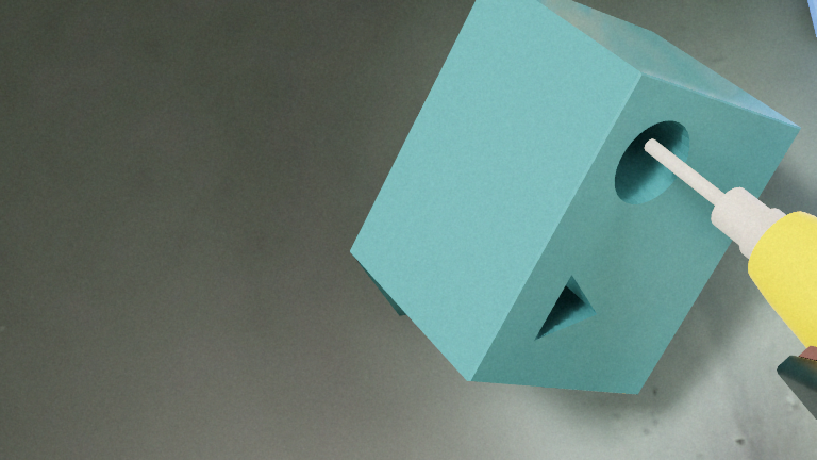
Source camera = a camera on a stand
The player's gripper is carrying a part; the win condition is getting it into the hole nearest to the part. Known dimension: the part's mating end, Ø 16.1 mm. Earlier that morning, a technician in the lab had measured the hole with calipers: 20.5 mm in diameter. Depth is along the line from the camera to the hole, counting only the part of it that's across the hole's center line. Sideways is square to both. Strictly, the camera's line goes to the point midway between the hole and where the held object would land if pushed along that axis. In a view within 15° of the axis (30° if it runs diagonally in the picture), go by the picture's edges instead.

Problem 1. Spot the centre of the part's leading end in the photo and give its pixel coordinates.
[649, 145]
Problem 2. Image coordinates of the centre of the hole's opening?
[652, 163]
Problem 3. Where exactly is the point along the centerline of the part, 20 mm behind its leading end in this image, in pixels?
[715, 196]
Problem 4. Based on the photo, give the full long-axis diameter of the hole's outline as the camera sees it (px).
96 px
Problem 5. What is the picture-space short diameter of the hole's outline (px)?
57 px
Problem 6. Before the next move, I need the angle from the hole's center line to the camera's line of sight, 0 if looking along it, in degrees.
53.3°
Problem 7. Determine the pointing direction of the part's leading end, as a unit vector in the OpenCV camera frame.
[-0.53, -0.55, 0.64]
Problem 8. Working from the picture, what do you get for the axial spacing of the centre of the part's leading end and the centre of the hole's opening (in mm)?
2.1 mm
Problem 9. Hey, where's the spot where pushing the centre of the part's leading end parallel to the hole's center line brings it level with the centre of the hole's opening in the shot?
[643, 140]
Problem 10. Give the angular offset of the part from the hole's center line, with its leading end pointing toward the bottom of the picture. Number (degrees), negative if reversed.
-1.2
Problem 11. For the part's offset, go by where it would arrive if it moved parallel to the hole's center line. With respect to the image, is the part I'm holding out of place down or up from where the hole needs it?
up
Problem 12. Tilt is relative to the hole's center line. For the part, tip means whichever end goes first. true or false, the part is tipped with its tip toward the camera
true
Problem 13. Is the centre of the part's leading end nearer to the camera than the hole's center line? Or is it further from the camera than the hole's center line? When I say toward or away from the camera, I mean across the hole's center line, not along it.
Nearer
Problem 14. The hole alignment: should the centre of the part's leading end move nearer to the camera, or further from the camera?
Further
